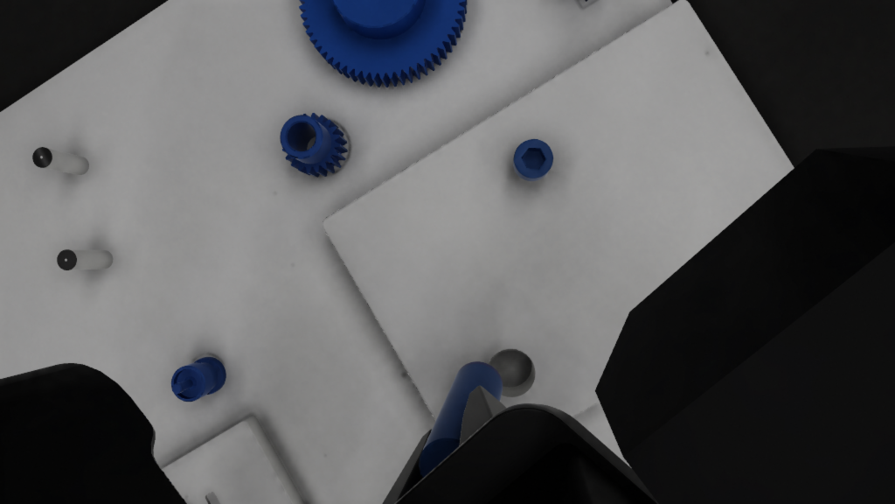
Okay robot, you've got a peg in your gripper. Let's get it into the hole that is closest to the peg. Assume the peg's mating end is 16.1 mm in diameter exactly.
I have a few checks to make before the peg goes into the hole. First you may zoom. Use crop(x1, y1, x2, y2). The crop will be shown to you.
crop(370, 290, 570, 490)
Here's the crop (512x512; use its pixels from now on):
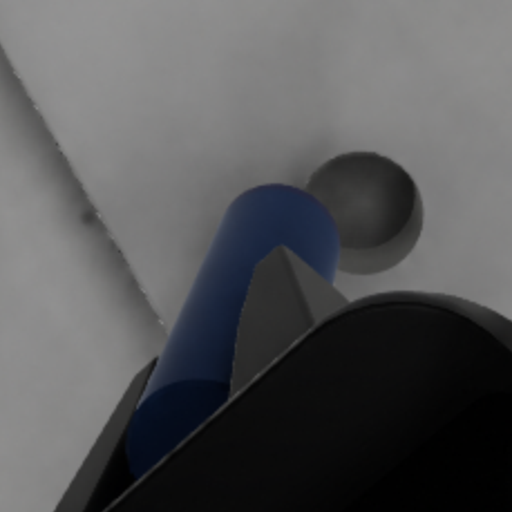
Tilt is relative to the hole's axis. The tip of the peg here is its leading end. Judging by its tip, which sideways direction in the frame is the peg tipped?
Right
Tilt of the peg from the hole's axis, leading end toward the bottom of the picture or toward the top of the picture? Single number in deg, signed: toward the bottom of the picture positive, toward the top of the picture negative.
-10.5
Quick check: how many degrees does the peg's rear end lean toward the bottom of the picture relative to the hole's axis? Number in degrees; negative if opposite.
+10.5
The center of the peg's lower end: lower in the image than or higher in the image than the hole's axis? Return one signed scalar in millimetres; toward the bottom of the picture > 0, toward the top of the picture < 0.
+1.3
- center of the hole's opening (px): (361, 213)
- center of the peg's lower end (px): (279, 240)
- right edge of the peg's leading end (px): (341, 245)
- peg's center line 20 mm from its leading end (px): (254, 312)
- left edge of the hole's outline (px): (299, 212)
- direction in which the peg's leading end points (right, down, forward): [0.20, -0.17, 0.96]
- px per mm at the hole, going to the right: 7.3
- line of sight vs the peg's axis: 25.5 degrees
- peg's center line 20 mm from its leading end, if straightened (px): (275, 282)
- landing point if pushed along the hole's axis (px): (281, 221)
